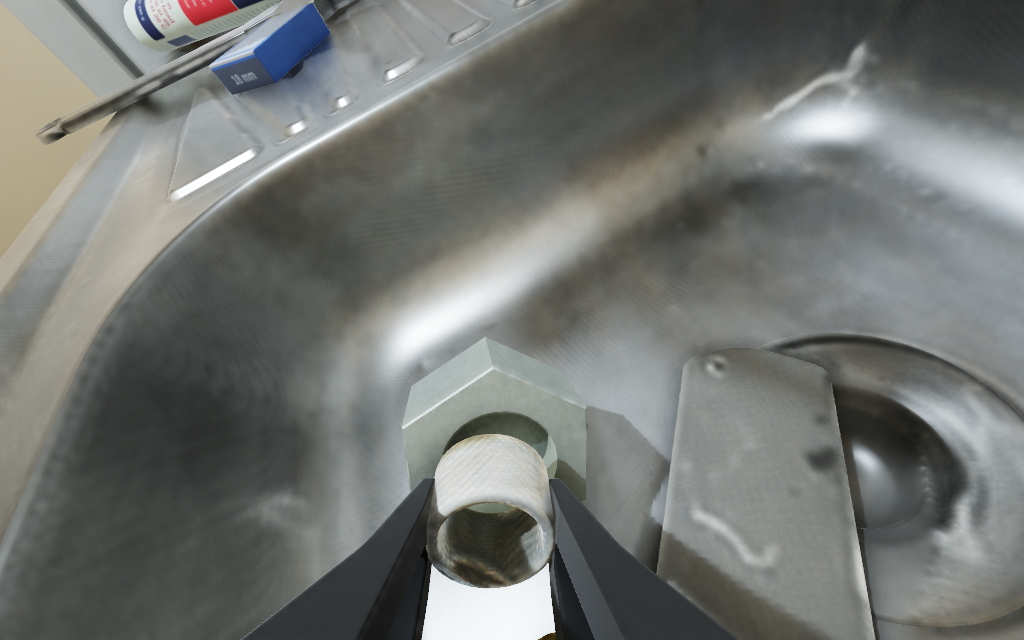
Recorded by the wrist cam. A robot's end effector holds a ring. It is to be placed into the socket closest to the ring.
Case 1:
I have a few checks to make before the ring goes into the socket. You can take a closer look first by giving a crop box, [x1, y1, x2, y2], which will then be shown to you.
[390, 380, 620, 610]
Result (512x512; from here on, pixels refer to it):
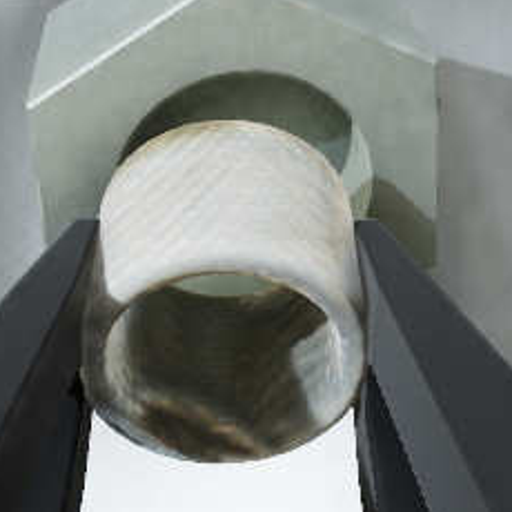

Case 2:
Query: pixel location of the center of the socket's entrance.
[244, 190]

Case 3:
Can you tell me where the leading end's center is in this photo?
[226, 219]

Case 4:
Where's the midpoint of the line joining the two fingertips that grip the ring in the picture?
[226, 261]

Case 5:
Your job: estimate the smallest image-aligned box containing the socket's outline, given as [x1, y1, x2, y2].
[111, 70, 371, 304]

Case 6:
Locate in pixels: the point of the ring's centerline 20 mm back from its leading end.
[223, 366]

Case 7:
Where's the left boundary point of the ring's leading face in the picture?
[102, 232]

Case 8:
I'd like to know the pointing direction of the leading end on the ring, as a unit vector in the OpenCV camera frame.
[-0.03, -0.39, 0.92]

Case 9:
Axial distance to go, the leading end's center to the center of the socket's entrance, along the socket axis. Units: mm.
5.0 mm

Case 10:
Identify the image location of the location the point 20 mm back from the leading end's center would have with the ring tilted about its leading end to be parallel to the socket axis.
[243, 338]

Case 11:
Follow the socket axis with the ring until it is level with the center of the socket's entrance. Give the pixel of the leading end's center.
[222, 195]

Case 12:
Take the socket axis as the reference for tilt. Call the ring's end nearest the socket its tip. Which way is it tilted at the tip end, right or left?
right

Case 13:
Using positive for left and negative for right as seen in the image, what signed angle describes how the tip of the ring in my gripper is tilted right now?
-7°

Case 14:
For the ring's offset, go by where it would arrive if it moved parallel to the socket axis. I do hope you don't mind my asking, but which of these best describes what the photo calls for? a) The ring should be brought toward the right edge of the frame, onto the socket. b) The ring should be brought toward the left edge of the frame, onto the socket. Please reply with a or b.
a

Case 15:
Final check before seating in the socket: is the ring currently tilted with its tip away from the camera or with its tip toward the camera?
It is tilted with its tip 9° toward the camera.

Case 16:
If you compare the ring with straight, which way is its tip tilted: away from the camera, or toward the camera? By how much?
Toward the camera, 9 degrees
